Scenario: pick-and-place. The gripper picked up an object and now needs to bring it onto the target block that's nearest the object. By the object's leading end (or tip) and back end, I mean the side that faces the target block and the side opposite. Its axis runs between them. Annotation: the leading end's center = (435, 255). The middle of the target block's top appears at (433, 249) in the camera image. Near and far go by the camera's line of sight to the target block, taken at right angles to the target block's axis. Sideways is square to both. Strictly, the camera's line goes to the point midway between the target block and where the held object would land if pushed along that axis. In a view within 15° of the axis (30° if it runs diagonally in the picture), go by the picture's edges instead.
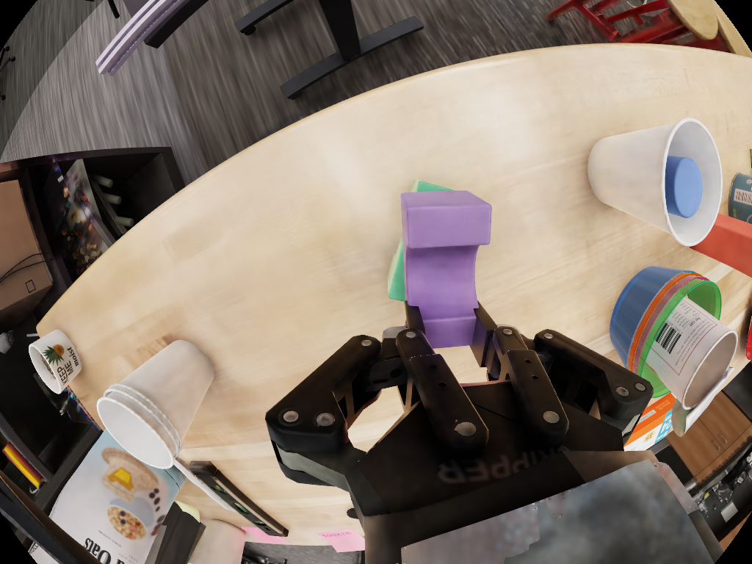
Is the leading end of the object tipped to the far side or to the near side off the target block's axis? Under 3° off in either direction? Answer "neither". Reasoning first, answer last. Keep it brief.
If it were straight, the object would be seen about 19° from end-on
It's seen about 23° from end-on
Its back end leans 23 - 19 = 4° to the far side, so its leading end points to the near side
Answer: Near side
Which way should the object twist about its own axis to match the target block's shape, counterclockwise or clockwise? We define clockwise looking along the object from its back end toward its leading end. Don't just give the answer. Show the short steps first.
Across its leading end, its midline runs from (403, 257) to (466, 253)
Matched to the target block, that would run from (404, 247) to (464, 262)
So it's rolled about 17° counterclockwise
Answer: Clockwise
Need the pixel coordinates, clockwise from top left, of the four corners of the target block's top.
(419, 180), (480, 197), (443, 311), (387, 298)
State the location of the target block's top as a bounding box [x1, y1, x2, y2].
[387, 180, 480, 311]
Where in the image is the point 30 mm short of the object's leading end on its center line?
(445, 277)
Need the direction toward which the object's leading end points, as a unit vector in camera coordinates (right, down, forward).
[0.01, -0.44, 0.90]
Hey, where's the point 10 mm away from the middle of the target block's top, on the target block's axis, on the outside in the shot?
(435, 254)
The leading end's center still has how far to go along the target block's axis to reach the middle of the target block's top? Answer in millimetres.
4.9 mm
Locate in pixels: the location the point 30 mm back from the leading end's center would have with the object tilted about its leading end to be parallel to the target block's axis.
(445, 272)
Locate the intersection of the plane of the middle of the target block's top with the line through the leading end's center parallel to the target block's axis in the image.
(434, 252)
